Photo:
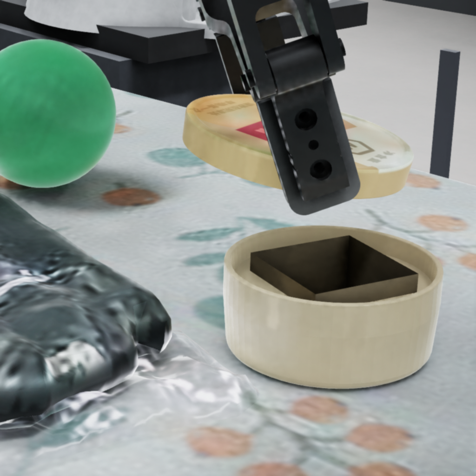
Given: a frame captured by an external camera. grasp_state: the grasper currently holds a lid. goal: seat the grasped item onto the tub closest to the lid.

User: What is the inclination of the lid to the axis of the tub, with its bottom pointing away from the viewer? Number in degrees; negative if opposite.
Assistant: -0.7
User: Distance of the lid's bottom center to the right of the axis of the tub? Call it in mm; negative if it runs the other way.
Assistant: -14.2
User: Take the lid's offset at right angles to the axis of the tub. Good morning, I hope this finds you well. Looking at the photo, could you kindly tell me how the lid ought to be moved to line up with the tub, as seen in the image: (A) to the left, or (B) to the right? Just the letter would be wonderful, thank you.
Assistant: B
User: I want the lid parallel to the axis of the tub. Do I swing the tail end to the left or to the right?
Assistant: Left
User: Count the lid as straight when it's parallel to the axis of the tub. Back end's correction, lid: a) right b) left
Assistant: b
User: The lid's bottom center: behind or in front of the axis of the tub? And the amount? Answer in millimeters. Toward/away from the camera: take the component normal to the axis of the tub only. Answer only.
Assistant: Behind, 28.2 mm
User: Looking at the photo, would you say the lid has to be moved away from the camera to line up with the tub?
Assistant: No
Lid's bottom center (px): (294, 157)
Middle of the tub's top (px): (333, 262)
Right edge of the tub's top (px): (444, 268)
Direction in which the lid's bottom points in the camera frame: [-0.19, 0.92, 0.34]
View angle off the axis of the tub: 68.9°
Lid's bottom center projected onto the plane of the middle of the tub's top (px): (290, 228)
